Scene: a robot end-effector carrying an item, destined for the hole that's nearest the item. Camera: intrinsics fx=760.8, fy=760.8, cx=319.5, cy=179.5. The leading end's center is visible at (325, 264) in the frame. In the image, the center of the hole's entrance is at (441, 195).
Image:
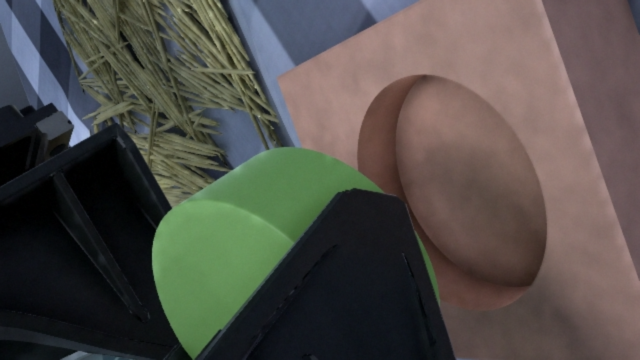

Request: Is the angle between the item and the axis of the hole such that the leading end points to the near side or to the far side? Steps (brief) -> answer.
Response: Leading end at (325, 264)
10 mm back along its center line: (293, 292)
If it were straight, that would be at (284, 285)
The difference has a component of 3.6 px to the near side
At about 2.63 px/mm, that's 3.6 / 2.63 = 1.4 mm
Its tail end leans asin(1.4 / 10) = 8° that way, so its leading end points to the far side
Answer: Far side
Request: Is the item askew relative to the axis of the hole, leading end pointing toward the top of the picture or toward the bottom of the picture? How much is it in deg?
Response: Up, 11 degrees
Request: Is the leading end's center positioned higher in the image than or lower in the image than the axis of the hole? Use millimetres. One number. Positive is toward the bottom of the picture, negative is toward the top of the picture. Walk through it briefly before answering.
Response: Leading end at (325, 264), hole at (441, 195)
Gap along the axis ≈ 34.2 mm
Pushed straight in, it lands at (445, 205)
Its miss has a component of 10.3 px toward the bottom of the picture
Scale that way ≈ 4.63 px/mm
Offset = 10.3 / 4.63 = 2.2 mm
Answer: 2.2
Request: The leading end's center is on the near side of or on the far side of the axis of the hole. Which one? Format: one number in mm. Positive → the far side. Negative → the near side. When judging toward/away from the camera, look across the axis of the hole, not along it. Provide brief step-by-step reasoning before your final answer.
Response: Leading end at (325, 264), hole at (441, 195)
Gap along the axis ≈ 34.2 mm
Pushed straight in, it lands at (445, 205)
Its miss has a component of 0.0 px to the near side
Scale that way ≈ 3.11 px/mm
Offset = 0.0 / 3.11 = 0.0 mm
Answer: 0.0
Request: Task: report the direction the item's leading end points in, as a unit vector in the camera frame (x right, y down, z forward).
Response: [0.59, -0.44, 0.68]
